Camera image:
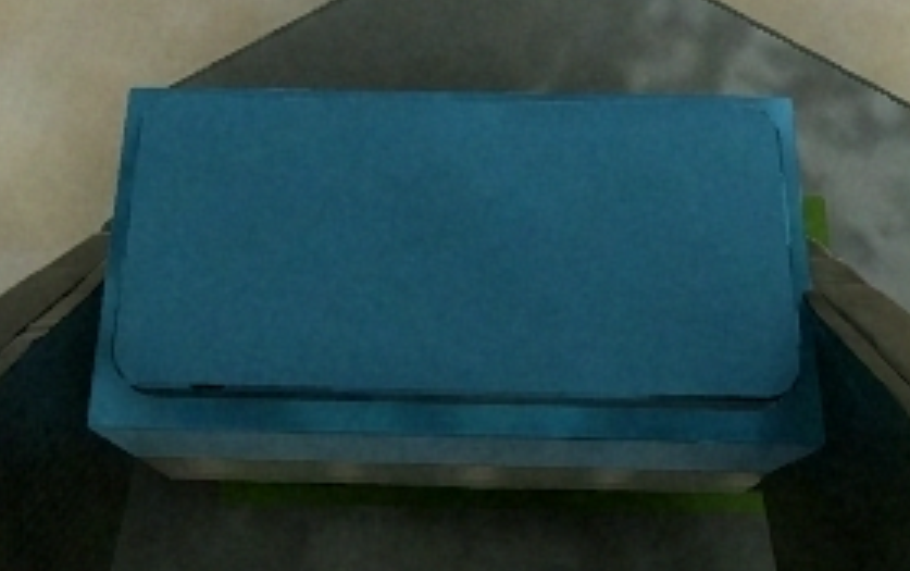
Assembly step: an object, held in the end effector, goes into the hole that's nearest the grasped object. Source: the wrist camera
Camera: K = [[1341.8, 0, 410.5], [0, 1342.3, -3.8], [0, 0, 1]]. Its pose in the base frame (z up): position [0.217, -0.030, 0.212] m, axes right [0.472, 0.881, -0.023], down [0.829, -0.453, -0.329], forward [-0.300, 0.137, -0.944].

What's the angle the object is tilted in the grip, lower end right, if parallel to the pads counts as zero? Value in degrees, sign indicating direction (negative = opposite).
-1
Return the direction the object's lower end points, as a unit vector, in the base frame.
[0.11, -0.05, -0.99]
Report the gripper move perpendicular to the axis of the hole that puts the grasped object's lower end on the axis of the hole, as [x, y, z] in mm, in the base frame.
[4.3, 8.1, 0.0]
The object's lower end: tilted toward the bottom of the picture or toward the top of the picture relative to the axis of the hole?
Down
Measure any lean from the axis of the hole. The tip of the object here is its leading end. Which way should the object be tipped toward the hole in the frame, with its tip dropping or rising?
rising
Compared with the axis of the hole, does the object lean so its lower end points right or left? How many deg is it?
0°
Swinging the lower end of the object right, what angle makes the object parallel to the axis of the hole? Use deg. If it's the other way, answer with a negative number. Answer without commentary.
0
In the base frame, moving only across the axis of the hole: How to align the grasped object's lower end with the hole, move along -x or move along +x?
+x
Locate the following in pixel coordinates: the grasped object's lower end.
(455, 341)
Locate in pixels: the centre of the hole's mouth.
(531, 345)
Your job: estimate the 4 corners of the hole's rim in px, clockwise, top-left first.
(270, 206), (791, 213), (813, 495), (256, 484)
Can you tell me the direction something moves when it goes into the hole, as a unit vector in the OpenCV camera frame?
[0.02, 0.33, 0.94]
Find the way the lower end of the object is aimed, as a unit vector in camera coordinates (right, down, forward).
[0.03, 0.44, 0.90]
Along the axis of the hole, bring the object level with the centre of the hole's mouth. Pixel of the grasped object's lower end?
(454, 345)
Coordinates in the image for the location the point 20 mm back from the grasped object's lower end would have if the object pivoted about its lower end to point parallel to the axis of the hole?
(456, 324)
